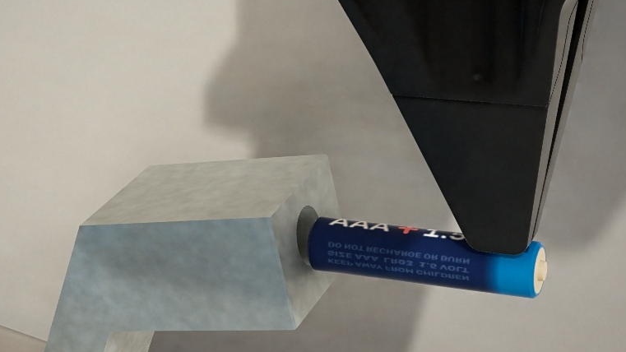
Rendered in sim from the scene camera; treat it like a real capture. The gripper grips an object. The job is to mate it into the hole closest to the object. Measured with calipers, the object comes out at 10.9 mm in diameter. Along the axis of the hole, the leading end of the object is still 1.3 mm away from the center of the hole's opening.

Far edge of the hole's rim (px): (321,235)
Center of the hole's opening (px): (309,235)
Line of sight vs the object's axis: 69°
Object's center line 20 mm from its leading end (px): (410,254)
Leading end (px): (315,243)
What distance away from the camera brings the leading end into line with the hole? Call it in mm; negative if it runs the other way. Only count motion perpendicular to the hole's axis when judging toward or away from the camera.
0
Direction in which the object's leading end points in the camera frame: [-0.91, -0.09, 0.41]
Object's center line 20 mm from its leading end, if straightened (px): (408,239)
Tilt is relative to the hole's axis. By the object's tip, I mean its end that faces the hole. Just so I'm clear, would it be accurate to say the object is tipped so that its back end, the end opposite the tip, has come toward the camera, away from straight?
No
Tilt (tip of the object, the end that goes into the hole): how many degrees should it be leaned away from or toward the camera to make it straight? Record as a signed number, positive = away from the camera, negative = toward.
4°
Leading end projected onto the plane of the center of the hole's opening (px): (310,243)
